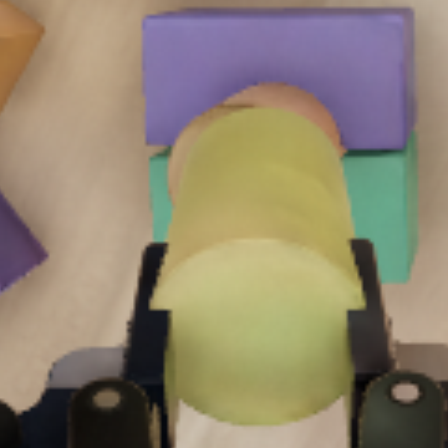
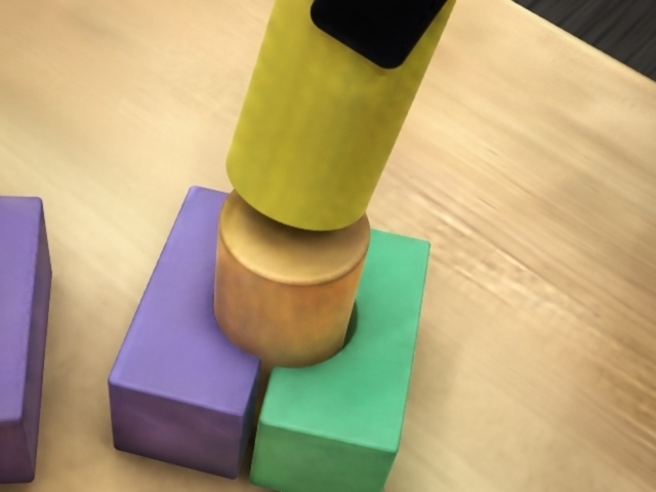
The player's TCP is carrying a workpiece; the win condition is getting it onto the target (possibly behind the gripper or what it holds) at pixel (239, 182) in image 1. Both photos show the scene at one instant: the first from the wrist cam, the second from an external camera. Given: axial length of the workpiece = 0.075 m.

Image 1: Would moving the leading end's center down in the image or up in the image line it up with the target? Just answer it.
down
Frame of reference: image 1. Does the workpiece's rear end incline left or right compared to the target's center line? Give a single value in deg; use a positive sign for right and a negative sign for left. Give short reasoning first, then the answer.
Leading end at [263, 181]
50 mm back along its center line: [260, 276]
If it were straight, that would be at [204, 241]
The difference has a component of 53.6 px right
At about 5.1 px/mm, that's 53.6 / 5.1 = 10.5 mm
Its rear end leans asin(10.5 / 50) = 12° that way, so its leading end points left
Final answer: 12
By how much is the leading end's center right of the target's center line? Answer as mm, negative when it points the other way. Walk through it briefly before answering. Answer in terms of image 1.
Leading end at [263, 181], target at [239, 182]
Gap along the axis ≈ 7.2 mm
Pushed straight on, it lands at [269, 175]
Its miss has a component of 30.0 px right
Scale that way ≈ 3.98 px/mm
Offset = 30.0 / 3.98 = 7.5 mm
Final answer: 7.5
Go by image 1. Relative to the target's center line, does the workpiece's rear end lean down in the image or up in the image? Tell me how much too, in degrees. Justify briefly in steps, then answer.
Leading end at [263, 181]
50 mm back along its center line: [260, 276]
If it were straight, that would be at [204, 241]
The difference has a component of 34.2 px down in the image
At about 4.89 px/mm, that's 34.2 / 4.89 = 7.0 mm
Its rear end leans asin(7.0 / 50) = 8° that way, so its leading end points up in the image
Final answer: down, 8°
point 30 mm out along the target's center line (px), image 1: [205, 213]
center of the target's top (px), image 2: [295, 223]
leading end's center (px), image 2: [297, 181]
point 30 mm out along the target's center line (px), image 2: [308, 141]
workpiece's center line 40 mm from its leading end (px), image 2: [346, 50]
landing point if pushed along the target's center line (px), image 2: [294, 200]
